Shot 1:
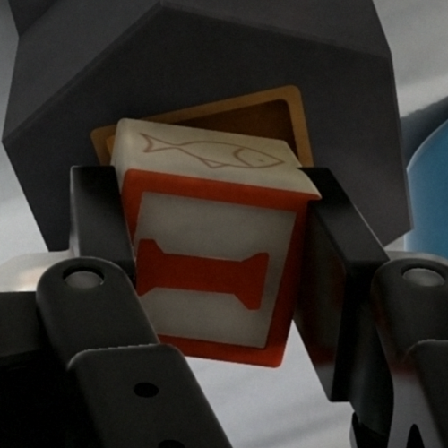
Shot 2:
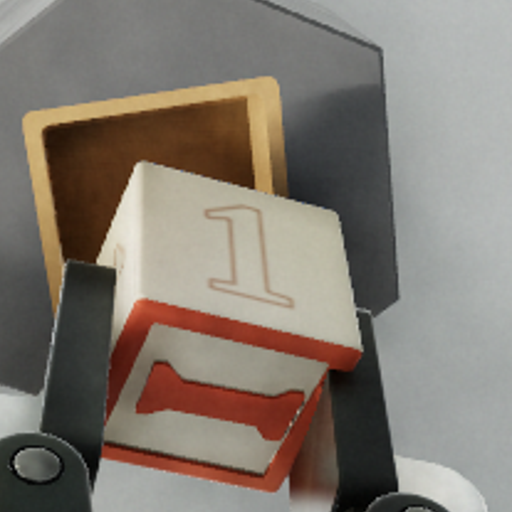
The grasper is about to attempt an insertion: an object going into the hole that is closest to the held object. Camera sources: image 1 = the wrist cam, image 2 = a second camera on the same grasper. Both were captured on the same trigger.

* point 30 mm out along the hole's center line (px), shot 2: (190, 285)
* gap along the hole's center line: 9.7 mm
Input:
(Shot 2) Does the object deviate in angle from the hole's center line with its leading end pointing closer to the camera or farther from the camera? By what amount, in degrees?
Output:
closer, 17.5 deg
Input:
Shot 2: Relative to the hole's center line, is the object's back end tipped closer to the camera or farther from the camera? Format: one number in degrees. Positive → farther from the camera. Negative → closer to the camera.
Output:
17.5
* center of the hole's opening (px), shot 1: (212, 187)
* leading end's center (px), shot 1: (187, 207)
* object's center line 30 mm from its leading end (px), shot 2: (211, 408)
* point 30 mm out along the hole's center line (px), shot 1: (222, 299)
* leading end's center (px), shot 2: (204, 259)
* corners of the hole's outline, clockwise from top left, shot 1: (102, 138), (286, 97), (315, 234), (148, 266)
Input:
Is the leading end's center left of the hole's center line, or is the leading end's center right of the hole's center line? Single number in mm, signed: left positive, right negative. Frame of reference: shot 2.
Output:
-3.1
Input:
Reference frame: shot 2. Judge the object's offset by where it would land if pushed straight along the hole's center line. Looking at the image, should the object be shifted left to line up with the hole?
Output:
Yes
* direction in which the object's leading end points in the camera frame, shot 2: [-0.03, -0.66, 0.75]
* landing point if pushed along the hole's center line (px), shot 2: (196, 238)
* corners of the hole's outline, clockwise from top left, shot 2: (37, 126), (263, 92), (284, 297), (72, 331)
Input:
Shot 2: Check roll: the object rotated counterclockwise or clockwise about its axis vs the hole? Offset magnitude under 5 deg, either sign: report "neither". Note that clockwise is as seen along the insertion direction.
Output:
clockwise
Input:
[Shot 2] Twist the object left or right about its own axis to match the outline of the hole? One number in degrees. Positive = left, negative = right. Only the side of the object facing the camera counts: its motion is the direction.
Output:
24.6
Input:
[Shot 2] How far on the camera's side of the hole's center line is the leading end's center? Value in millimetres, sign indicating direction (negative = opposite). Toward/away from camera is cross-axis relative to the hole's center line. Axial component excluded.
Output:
-5.3
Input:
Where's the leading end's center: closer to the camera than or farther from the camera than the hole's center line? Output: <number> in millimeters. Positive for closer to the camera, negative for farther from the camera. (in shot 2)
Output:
-5.3
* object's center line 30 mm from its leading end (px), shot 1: (205, 269)
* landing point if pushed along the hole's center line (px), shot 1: (185, 174)
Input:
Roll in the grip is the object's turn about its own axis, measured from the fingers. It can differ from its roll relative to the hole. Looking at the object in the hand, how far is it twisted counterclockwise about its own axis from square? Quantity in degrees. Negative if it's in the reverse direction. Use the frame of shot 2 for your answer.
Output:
-7.4
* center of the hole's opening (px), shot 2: (165, 215)
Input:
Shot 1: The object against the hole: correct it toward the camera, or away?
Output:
away
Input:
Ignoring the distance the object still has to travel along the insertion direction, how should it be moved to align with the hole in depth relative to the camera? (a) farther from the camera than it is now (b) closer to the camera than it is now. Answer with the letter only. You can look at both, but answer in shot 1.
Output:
a
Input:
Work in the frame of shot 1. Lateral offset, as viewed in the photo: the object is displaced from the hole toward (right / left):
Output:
Left
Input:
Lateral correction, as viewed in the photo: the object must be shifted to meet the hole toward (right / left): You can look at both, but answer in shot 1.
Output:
Right
